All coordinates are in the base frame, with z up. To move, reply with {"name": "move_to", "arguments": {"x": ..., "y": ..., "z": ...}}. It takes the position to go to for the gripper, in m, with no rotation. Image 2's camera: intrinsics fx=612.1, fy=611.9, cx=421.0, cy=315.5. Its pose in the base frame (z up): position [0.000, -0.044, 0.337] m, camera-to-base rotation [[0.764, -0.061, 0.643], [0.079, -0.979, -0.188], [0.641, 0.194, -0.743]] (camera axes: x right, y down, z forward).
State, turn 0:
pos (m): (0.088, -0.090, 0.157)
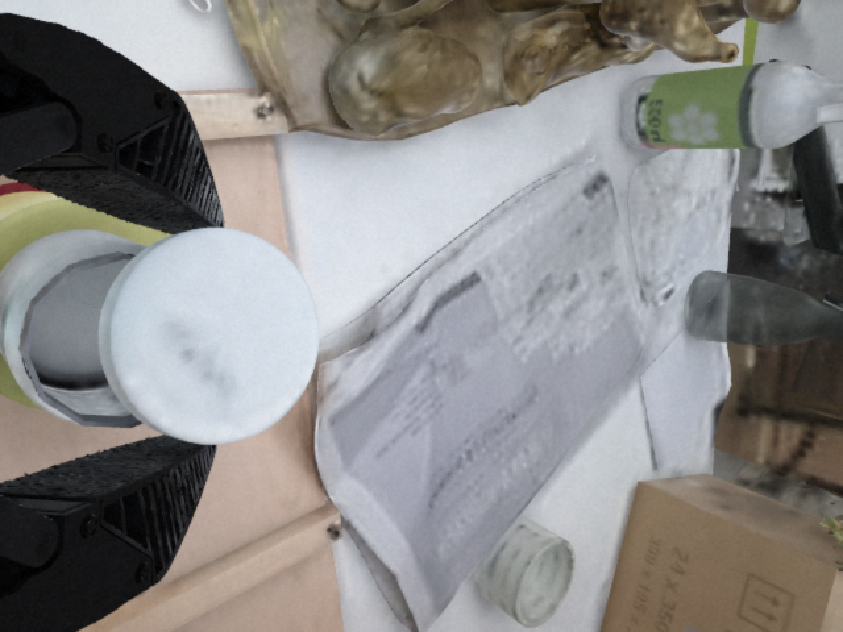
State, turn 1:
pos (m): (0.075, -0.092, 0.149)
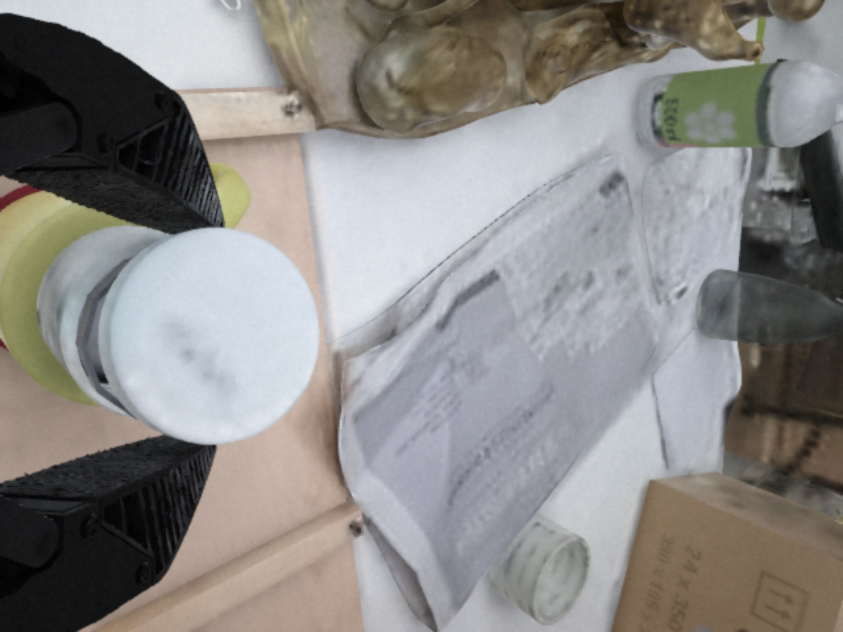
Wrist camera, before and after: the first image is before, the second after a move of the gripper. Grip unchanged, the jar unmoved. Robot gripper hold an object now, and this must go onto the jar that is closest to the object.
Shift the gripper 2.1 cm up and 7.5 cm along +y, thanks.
{"name": "move_to", "arguments": {"x": 0.075, "y": -0.017, "z": 0.170}}
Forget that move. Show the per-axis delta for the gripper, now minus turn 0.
(-0.013, -0.002, -0.008)
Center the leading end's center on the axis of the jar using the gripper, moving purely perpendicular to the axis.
{"name": "move_to", "arguments": {"x": 0.071, "y": -0.096, "z": 0.149}}
